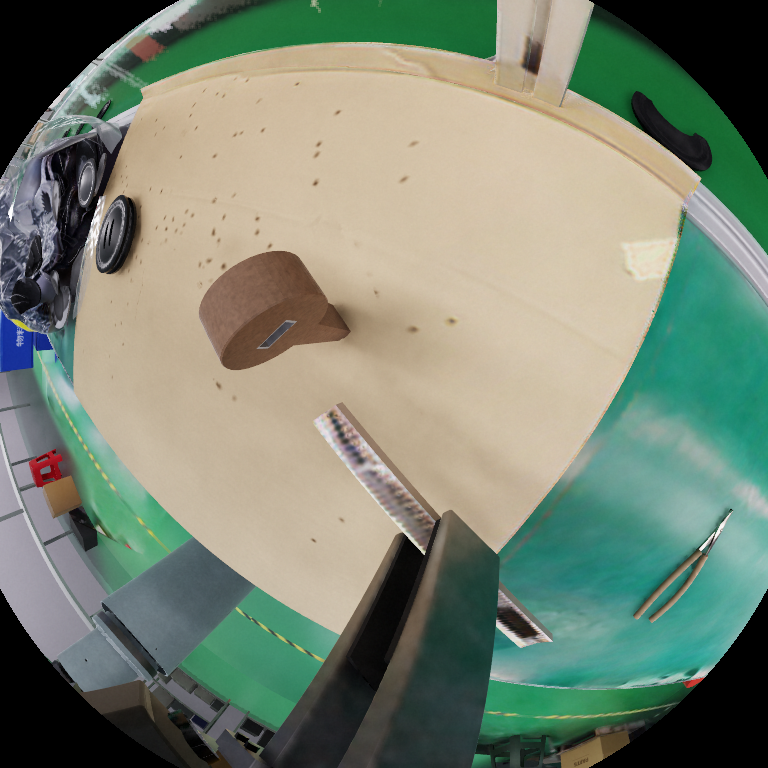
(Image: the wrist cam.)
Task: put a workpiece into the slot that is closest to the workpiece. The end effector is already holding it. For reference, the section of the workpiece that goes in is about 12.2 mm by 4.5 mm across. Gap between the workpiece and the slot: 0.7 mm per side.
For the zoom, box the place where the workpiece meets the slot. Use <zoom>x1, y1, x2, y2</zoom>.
<zoom>160, 260, 440, 540</zoom>
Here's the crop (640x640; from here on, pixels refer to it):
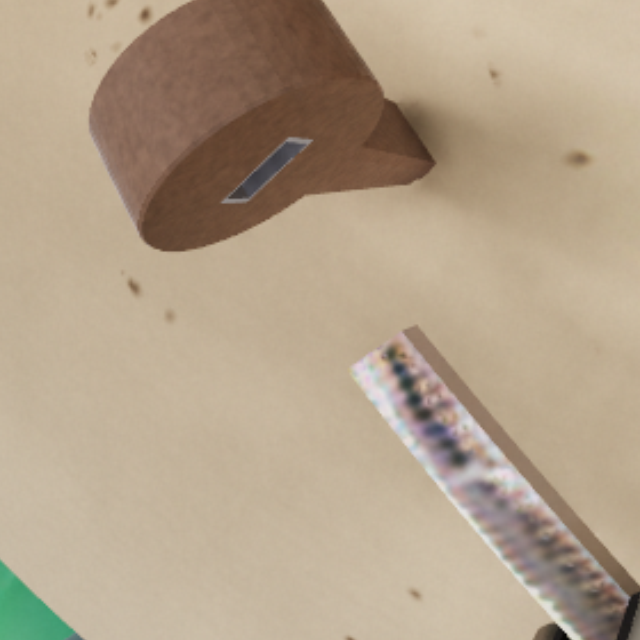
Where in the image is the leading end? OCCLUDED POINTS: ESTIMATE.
(377, 343)
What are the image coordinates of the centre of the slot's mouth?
(266, 171)
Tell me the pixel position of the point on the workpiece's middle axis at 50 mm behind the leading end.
(588, 598)
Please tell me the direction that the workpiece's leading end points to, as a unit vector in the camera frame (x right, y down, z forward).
[-0.63, -0.77, 0.09]
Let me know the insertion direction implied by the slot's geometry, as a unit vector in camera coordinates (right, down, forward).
[-0.56, -0.83, 0.04]
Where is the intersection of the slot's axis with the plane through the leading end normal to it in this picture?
(374, 342)
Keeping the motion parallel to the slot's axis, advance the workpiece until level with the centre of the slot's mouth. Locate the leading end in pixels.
(273, 178)
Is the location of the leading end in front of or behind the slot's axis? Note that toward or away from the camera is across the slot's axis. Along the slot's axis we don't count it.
behind
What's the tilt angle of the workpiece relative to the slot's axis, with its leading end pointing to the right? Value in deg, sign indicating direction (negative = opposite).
-4
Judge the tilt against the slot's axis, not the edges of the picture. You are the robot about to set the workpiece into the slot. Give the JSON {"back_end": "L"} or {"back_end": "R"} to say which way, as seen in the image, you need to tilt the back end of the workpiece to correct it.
{"back_end": "L"}
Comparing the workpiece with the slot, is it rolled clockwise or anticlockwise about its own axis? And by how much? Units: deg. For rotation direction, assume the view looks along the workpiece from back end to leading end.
anticlockwise, 6°
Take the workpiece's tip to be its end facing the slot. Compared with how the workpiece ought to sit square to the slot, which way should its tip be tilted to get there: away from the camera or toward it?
Toward it
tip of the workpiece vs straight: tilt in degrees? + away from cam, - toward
+4°
